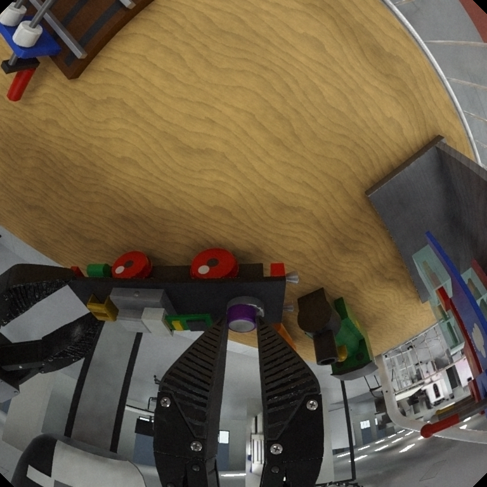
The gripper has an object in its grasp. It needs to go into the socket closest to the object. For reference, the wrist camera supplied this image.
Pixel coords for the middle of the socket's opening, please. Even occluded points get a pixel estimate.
[245, 314]
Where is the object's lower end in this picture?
[242, 311]
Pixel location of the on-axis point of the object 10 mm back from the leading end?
[241, 326]
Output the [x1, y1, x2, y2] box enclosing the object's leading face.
[227, 303, 257, 319]
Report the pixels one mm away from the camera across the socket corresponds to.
0.8
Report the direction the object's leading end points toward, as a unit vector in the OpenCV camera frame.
[0.02, -0.65, 0.76]
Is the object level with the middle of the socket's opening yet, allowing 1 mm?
yes
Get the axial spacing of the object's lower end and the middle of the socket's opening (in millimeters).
0.2 mm
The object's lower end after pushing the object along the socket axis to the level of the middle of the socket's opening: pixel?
[242, 311]
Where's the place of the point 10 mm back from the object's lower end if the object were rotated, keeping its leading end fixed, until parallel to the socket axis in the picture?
[241, 326]
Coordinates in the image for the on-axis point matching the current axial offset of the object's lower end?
[245, 314]
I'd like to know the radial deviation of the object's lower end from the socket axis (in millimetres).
4.0 mm
